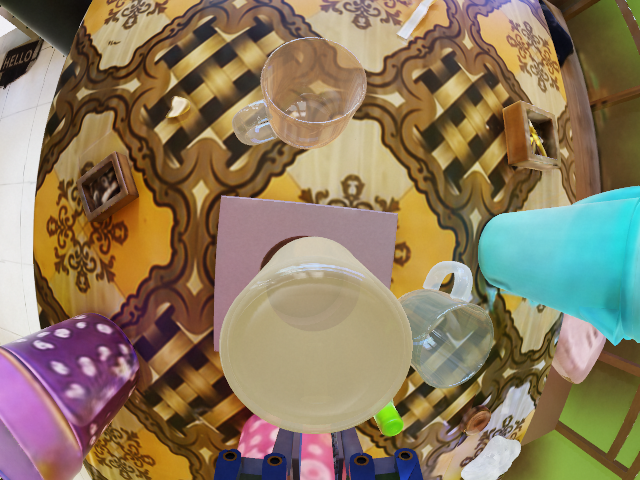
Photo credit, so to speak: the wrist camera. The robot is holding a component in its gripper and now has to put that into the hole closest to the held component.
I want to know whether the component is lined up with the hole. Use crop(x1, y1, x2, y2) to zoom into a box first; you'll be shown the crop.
crop(190, 140, 420, 370)
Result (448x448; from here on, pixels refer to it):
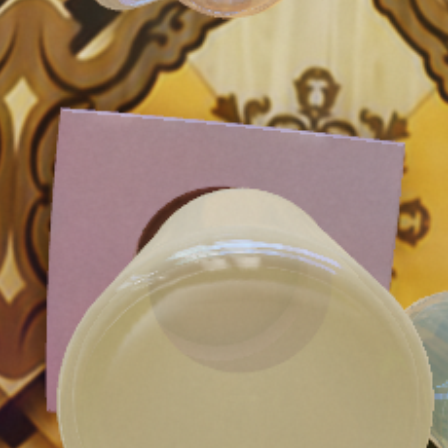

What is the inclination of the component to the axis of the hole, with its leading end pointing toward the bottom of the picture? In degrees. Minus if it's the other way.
0

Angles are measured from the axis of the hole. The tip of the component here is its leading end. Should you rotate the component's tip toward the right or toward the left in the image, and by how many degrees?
Toward the left, 5°

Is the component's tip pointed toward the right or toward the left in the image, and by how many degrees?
Toward the right, 5°

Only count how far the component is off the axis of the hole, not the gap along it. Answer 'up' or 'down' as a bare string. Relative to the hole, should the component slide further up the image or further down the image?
down

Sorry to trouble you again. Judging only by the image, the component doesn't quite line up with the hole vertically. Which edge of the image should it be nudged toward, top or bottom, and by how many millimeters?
Bottom, 1.4 mm

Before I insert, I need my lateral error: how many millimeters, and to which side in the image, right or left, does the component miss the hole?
6.5 mm, right

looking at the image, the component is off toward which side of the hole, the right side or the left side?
the right side

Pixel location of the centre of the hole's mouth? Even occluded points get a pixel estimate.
(220, 276)

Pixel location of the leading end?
(240, 286)

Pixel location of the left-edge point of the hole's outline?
(130, 276)

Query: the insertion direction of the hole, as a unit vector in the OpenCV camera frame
[-0.11, -0.05, 0.99]

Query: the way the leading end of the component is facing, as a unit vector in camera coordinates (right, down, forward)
[-0.03, -0.05, 1.00]

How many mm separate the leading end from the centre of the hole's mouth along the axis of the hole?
Unclear from nearly end-on: about 10 to 36 mm. A side view would help.

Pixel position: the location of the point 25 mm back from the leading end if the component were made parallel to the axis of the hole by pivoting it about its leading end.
(246, 301)

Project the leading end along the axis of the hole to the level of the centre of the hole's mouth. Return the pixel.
(234, 272)

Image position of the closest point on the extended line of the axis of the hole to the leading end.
(224, 290)
